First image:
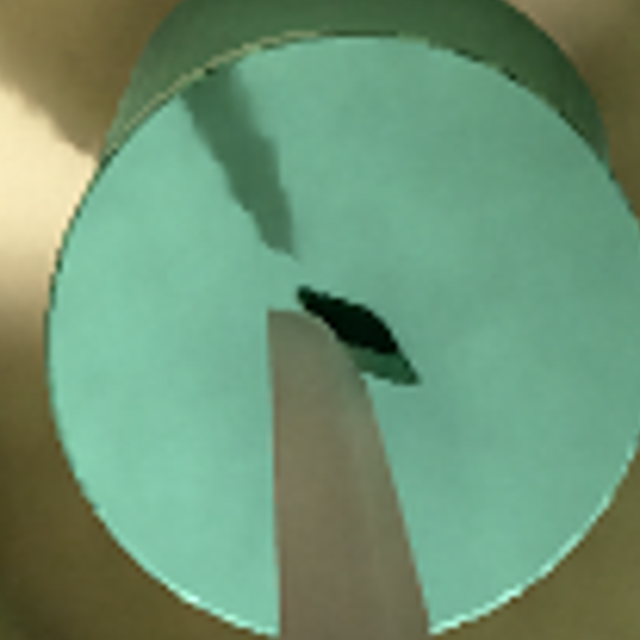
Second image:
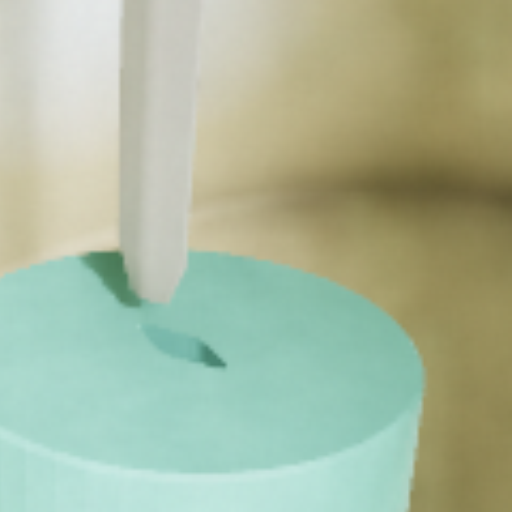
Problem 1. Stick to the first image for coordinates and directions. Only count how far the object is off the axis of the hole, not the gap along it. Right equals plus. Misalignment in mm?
-3.4 mm

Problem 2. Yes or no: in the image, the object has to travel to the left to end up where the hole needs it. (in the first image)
No

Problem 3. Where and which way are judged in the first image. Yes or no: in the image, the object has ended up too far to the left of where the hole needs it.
Yes

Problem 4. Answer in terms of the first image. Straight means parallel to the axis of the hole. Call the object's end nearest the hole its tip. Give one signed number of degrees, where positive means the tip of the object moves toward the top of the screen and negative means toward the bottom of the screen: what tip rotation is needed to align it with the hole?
-8

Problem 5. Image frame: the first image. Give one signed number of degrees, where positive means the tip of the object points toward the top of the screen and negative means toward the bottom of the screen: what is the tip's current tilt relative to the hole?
8

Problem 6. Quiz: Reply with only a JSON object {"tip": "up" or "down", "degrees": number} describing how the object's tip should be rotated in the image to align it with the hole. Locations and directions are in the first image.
{"tip": "down", "degrees": 8}

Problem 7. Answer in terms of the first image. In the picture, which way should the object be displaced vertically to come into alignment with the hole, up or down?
Down

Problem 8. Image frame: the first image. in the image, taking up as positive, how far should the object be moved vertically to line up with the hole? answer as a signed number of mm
-1.1 mm
